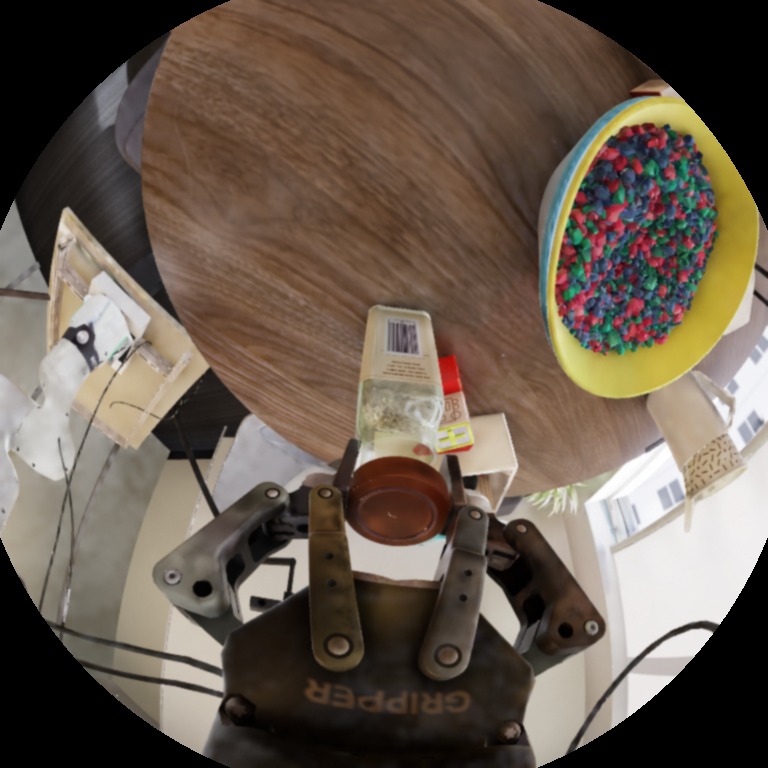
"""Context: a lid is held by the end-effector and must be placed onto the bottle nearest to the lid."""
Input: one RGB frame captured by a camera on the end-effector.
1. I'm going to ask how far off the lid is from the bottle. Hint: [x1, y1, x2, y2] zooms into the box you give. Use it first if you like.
[330, 410, 490, 570]
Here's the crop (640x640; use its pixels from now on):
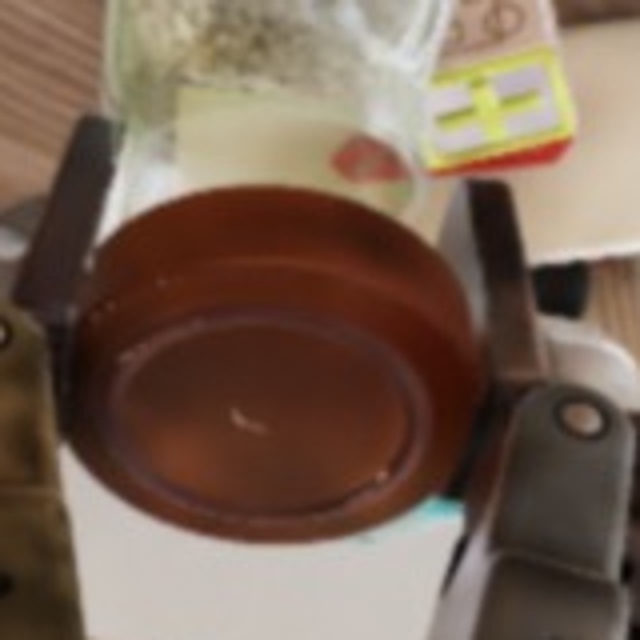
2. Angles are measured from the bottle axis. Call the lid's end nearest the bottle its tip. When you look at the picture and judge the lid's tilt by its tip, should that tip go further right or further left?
The tip should go further left.
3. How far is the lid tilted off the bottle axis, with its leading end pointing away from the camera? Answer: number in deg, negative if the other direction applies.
+24
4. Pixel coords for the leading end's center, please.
(270, 345)
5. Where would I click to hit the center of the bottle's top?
(268, 194)
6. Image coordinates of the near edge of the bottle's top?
(268, 103)
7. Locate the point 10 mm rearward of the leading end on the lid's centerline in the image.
(265, 410)
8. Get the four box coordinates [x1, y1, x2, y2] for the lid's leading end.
[68, 183, 473, 471]
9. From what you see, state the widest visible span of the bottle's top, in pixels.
323 px
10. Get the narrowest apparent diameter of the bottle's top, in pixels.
160 px
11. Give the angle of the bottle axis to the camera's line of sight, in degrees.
60°
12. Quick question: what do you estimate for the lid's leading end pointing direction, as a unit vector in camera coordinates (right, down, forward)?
[0.08, -0.37, 0.93]
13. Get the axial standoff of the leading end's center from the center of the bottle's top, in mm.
19.2 mm
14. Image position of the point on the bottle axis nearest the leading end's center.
(268, 343)
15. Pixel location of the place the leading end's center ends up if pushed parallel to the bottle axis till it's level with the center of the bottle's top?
(270, 197)
